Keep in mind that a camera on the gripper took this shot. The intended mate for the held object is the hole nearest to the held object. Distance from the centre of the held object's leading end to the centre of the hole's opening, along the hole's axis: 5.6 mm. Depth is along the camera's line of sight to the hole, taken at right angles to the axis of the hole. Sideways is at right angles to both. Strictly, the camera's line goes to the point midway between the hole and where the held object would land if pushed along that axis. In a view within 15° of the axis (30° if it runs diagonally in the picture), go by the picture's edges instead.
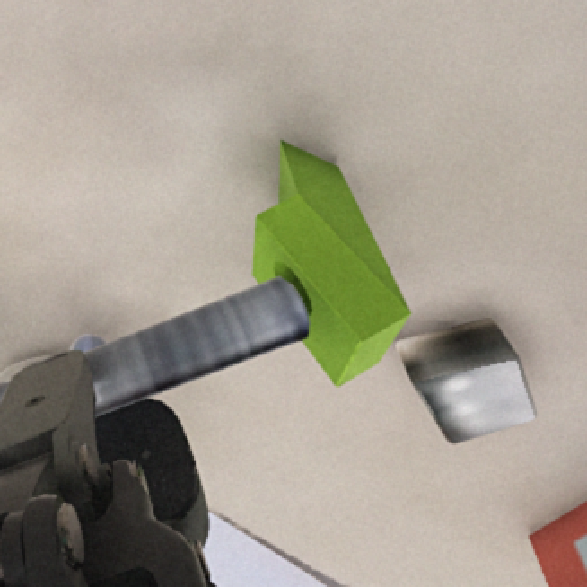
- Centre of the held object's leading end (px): [297, 304]
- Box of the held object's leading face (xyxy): [283, 276, 313, 333]
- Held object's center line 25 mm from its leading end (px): [219, 334]
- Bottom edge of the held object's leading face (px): [311, 333]
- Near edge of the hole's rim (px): [301, 282]
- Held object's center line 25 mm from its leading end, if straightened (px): [225, 344]
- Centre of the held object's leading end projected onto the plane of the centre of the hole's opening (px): [313, 295]

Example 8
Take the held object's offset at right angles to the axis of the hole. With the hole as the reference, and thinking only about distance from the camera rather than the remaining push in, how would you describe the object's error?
Closer to the camera than the target

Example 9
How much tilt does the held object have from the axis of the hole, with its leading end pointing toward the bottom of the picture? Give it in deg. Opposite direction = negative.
8

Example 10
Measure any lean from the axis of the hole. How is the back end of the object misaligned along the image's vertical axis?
Tilted up

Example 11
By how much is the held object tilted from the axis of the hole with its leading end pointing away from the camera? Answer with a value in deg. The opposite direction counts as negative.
-4

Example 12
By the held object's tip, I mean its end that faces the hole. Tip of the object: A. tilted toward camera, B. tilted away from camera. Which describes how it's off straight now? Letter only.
A
